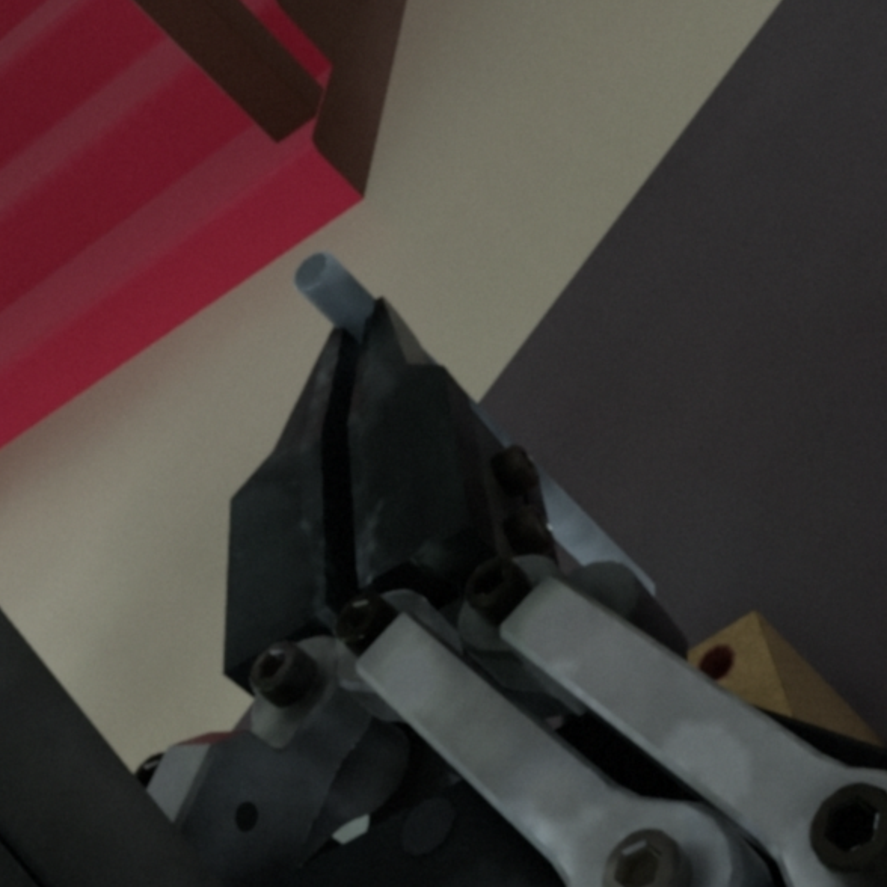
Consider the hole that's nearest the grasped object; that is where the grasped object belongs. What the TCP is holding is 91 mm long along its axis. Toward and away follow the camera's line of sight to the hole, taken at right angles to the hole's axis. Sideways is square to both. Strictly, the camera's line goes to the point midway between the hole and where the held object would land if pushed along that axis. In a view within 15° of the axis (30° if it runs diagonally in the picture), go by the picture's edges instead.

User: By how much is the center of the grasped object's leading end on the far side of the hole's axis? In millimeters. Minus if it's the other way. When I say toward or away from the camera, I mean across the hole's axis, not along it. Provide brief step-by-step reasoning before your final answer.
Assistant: Leading end at (640, 595), hole at (715, 664)
Gap along the axis ≈ 20.0 mm
Pushed straight in, it lands at (702, 653)
Its miss has a component of 17.1 px farther from the camera
Scale that way ≈ 3.89 px/mm
Offset = 17.1 / 3.89 = 4.4 mm
Answer: +4.4
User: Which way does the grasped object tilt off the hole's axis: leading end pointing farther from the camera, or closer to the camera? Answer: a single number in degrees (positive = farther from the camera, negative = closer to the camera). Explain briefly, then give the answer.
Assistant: Leading end at (640, 595)
50 mm back along its center line: (487, 443)
If it were straight, that would be at (455, 419)
The difference has a component of 33.7 px closer to the camera
At about 3.4 px/mm, that's 33.7 / 3.4 = 9.9 mm
Its back end leans asin(9.9 / 50) = 11° that way, so its leading end points farther from the camera
Answer: +11
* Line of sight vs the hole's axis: 46°
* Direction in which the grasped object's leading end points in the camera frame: [0.44, 0.51, 0.74]
